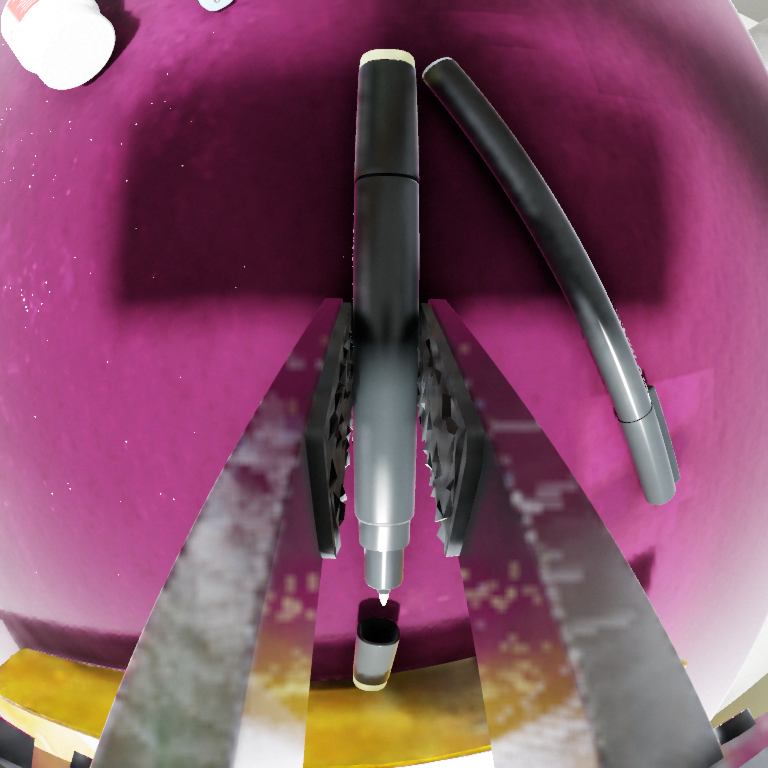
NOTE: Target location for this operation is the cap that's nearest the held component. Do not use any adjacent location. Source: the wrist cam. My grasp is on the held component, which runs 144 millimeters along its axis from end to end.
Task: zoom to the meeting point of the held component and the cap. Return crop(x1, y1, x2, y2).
crop(240, 480, 470, 710)
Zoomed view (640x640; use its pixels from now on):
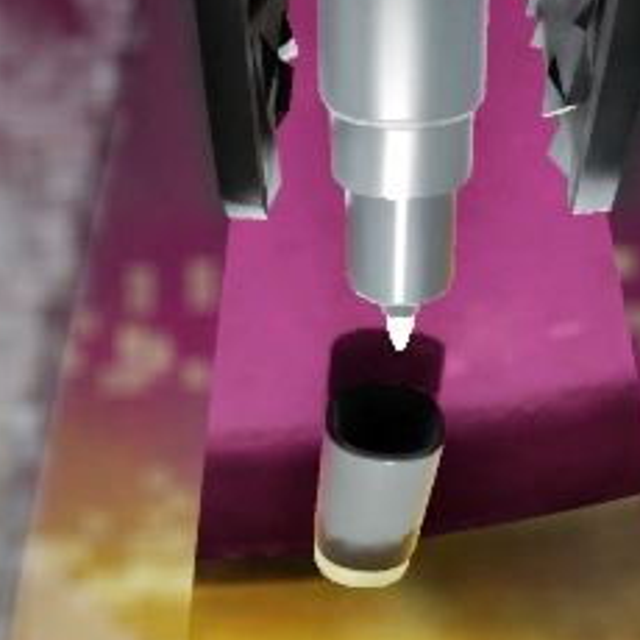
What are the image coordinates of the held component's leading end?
[399, 345]
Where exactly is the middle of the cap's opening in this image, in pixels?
[386, 417]
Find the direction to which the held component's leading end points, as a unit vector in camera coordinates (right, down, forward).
[-0.01, 0.99, 0.13]
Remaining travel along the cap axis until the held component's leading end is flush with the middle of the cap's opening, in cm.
1.7 cm
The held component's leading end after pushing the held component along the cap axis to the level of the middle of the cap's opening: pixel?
[379, 458]
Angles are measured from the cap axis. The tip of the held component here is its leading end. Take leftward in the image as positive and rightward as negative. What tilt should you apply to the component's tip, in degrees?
7°
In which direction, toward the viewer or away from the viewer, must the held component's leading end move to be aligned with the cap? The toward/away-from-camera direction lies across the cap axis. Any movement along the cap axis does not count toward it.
away
